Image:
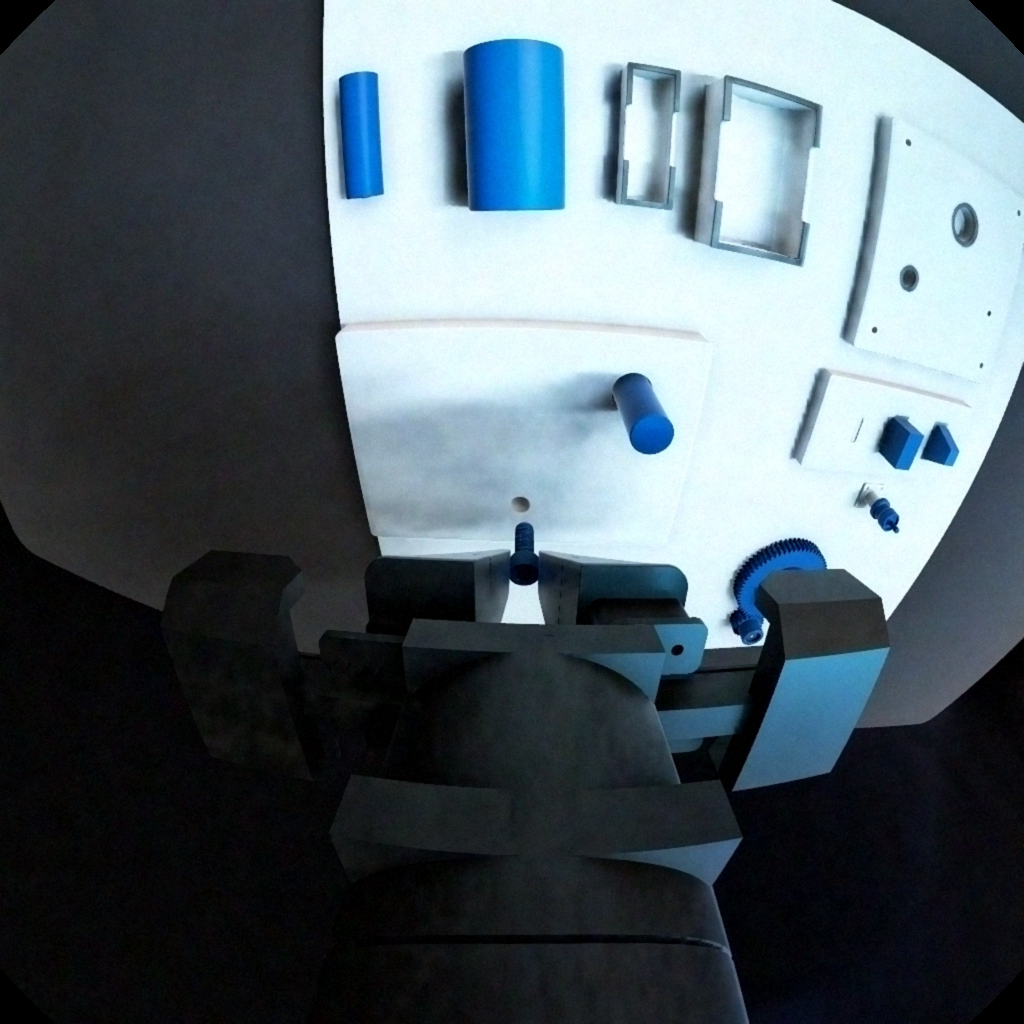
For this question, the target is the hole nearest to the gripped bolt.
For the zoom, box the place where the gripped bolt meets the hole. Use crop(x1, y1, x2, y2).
crop(460, 470, 570, 580)
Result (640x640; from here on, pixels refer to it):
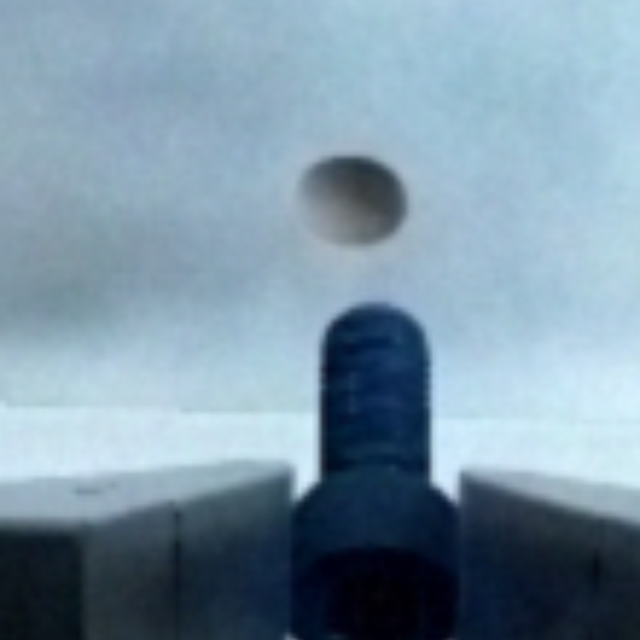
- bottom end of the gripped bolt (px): (375, 345)
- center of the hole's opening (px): (348, 204)
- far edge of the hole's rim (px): (347, 248)
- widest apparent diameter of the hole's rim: 113 px
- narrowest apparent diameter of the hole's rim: 90 px
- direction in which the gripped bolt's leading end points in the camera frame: [0.03, -0.61, 0.80]
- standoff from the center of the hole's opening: 18.4 mm
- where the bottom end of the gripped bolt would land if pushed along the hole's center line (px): (377, 195)
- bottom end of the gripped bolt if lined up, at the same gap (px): (344, 354)
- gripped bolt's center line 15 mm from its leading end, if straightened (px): (373, 484)
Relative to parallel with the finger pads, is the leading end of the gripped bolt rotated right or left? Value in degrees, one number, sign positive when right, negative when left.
0
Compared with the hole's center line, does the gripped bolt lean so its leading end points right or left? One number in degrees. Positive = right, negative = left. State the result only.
0
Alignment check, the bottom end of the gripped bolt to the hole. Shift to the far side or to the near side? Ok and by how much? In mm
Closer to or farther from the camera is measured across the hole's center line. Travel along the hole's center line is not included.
far side, 0.9 mm
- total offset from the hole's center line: 2.5 mm
